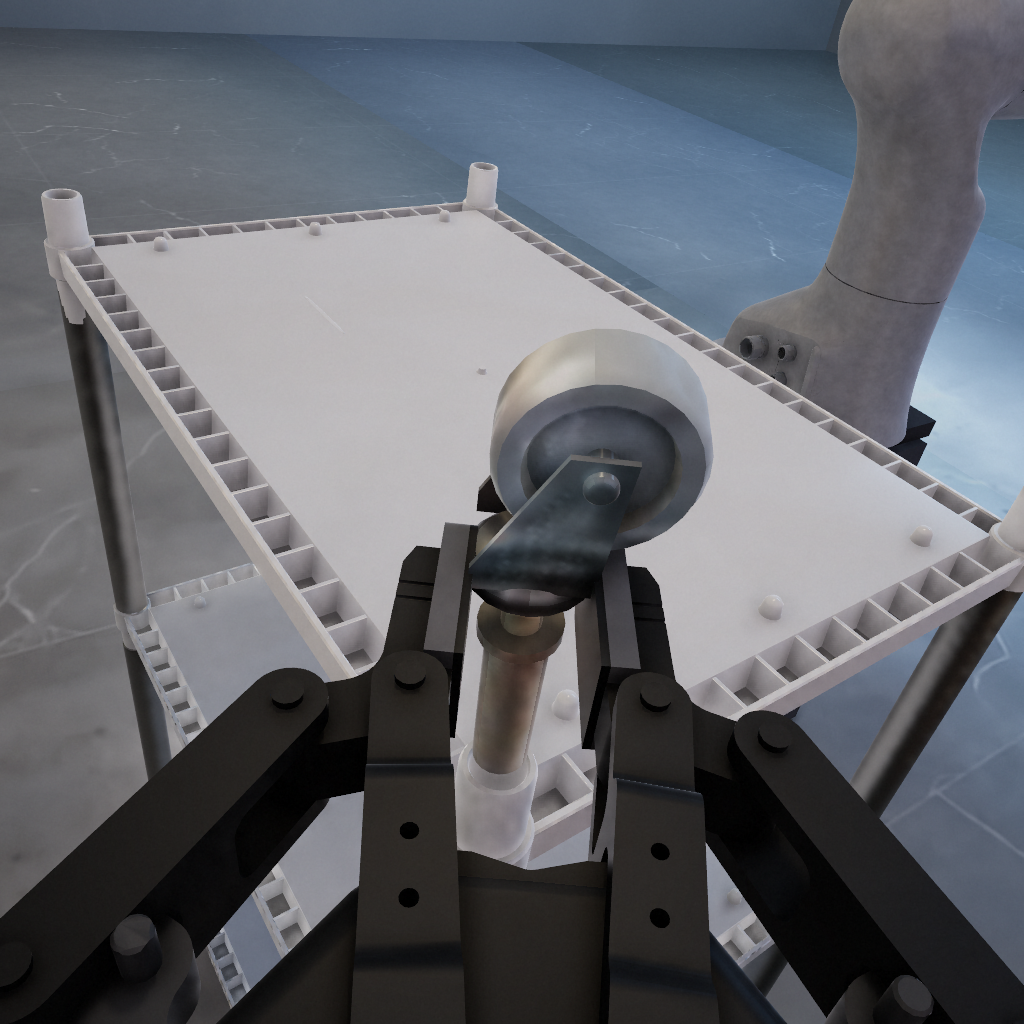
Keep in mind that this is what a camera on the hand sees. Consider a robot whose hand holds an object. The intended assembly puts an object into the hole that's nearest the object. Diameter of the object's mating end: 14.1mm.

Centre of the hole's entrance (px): [498, 763]
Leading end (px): [499, 756]
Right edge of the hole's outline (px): [529, 769]
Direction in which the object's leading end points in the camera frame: [-0.13, 0.73, 0.67]
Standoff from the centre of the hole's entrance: 0.0022 m
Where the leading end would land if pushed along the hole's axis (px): [498, 761]
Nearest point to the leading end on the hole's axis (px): [499, 757]
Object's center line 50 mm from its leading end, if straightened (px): [527, 609]

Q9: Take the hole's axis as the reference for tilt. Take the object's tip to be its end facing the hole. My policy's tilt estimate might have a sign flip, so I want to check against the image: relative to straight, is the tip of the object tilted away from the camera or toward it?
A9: The tip is tilted away from the camera.

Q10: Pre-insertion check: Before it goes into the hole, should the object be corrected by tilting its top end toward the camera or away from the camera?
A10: Its top end should be tilted 5.9° away from the camera.

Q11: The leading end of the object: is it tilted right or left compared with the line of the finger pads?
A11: Left

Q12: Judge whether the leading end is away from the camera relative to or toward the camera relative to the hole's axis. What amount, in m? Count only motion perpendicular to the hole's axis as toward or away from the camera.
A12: Away, 0.0004 m

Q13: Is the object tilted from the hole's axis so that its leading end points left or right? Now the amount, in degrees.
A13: Left, 1.1°

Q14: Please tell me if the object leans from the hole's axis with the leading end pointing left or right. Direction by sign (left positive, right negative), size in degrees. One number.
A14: 1.1

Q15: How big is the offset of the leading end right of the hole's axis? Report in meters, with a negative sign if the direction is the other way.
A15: -0.0002
